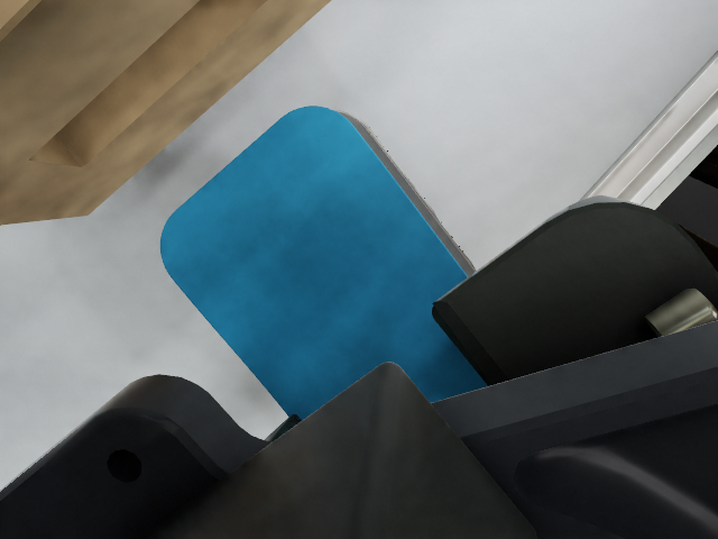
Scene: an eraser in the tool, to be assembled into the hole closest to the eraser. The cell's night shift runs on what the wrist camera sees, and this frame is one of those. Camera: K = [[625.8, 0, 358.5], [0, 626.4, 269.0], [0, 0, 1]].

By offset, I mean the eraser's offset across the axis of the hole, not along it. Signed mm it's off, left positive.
-3.2 mm

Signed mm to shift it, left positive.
3.2 mm

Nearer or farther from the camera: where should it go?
nearer

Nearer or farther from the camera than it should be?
farther

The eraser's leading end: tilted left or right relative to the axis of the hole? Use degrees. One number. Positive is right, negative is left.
-0.3
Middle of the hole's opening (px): [151, 78]
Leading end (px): [238, 163]
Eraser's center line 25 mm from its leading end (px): [312, 256]
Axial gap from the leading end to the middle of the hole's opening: 22.0 mm
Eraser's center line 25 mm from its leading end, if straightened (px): [311, 256]
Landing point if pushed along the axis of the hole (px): [172, 79]
